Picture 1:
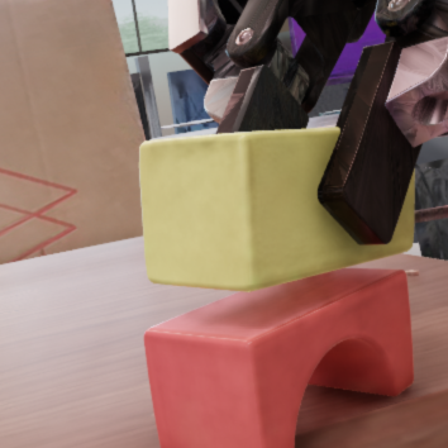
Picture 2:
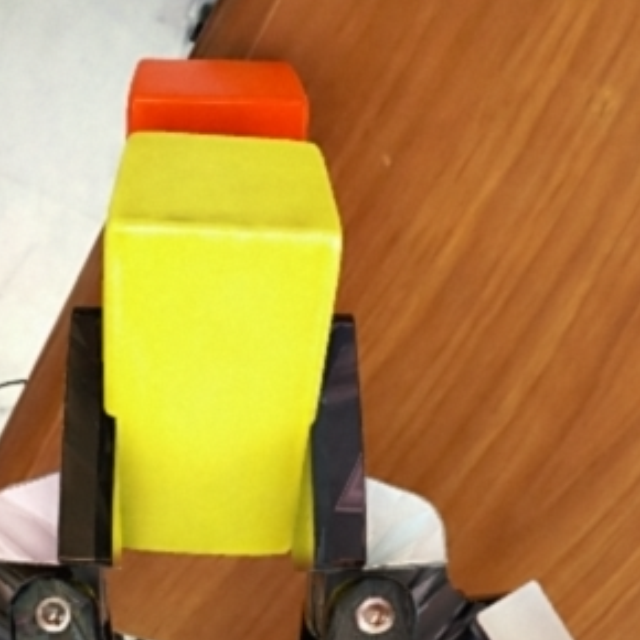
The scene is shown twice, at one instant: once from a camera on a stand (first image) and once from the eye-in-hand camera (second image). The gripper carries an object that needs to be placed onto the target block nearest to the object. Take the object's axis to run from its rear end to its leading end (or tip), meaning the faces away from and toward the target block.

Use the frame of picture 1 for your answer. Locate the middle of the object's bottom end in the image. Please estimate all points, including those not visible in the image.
(287, 266)
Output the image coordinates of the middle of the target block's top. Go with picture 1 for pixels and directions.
(281, 296)
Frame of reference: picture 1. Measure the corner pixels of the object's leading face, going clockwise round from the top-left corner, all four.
(143, 284), (313, 247), (416, 250), (250, 293)
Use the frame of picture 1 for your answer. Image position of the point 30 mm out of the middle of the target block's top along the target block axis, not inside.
(266, 159)
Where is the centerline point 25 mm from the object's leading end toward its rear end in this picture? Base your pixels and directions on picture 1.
(282, 151)
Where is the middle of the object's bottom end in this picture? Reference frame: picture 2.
(211, 301)
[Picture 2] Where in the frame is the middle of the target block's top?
(211, 268)
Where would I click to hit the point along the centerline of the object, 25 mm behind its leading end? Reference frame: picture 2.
(212, 399)
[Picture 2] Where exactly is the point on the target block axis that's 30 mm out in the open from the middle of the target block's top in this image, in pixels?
(217, 364)
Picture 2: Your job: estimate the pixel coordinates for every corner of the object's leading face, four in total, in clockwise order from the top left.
(127, 126), (320, 138), (281, 437), (122, 430)
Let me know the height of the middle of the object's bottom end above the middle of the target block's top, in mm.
6.1 mm
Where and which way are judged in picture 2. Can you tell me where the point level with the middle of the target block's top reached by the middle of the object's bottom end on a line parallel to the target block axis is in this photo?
(211, 284)
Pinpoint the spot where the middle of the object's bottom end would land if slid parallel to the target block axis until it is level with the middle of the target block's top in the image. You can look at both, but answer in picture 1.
(289, 293)
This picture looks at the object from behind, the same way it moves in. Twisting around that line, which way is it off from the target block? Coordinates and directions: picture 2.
Clockwise.
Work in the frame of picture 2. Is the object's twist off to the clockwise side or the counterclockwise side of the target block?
clockwise
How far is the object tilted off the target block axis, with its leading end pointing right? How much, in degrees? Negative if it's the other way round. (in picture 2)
1
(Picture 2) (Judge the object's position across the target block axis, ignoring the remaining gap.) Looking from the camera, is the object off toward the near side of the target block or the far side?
Far side
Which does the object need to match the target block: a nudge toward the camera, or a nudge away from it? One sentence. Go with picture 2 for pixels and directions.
It needs a nudge toward the camera.
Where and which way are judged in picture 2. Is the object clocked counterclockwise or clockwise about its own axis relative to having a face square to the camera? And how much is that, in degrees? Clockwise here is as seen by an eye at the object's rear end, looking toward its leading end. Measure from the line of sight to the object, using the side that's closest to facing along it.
Clockwise, 4°
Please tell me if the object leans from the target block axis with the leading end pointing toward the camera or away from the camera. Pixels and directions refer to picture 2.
Toward
